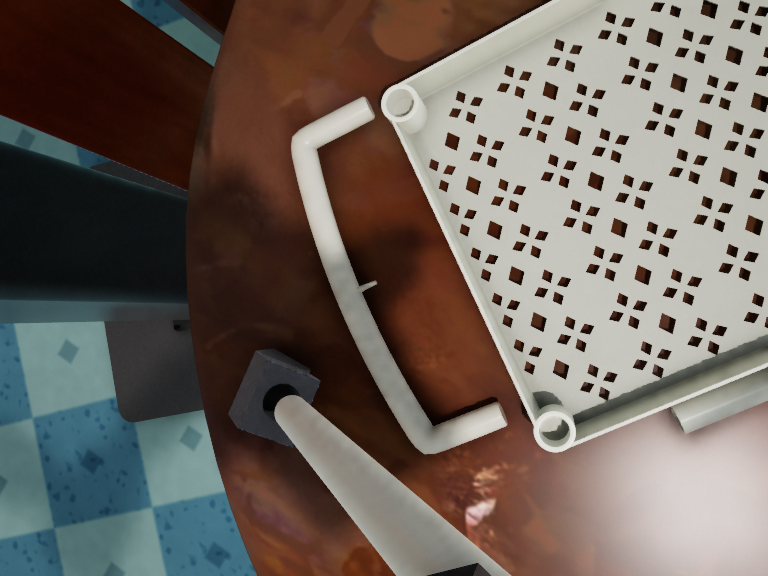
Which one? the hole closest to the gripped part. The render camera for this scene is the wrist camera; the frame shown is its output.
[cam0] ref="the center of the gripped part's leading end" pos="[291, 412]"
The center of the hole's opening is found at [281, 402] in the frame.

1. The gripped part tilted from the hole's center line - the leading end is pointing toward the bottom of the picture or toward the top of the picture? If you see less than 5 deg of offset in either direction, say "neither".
neither
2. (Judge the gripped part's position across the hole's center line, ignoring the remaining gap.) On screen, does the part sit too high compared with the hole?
Yes
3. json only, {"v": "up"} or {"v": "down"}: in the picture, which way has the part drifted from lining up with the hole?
{"v": "up"}
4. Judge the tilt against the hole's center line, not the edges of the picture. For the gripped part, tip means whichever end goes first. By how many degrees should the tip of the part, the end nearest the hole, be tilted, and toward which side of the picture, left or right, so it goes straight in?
4.1° to the left
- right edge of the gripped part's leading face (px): [308, 410]
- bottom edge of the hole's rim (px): [282, 422]
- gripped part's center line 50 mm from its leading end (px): [311, 433]
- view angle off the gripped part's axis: 13.2 deg
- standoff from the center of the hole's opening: 30.3 mm
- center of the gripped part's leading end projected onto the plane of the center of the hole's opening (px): [277, 398]
